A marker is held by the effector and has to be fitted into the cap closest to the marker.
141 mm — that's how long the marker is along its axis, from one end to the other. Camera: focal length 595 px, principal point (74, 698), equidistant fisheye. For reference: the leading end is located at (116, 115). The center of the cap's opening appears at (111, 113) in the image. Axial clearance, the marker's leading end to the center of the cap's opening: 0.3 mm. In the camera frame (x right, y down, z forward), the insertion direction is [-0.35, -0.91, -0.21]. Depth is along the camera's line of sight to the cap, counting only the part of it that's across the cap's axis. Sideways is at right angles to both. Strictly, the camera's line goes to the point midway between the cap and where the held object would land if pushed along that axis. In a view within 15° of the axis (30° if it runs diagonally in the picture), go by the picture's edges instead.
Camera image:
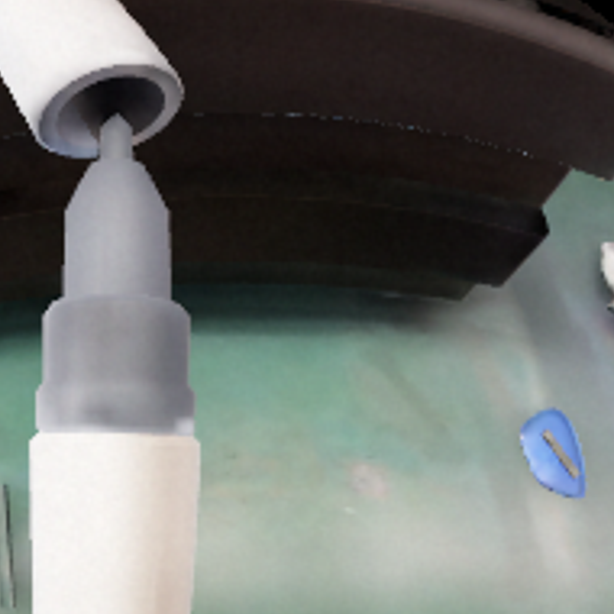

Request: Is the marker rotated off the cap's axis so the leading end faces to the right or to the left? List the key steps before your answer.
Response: Leading end at (116, 115)
30 mm back along its center line: (116, 391)
If it were straight, that would be at (246, 364)
The difference has a component of 133.9 px to the left
At about 10.95 px/mm, that's 133.9 / 10.95 = 12.2 mm
Its rear end leans asin(12.2 / 30) = 24° that way, so its leading end points to the right
So: Right

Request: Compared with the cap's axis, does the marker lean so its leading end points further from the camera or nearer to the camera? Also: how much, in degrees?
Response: 6 degrees nearer
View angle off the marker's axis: 61 degrees
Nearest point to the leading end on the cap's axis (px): (112, 115)
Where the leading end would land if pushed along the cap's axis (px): (115, 113)
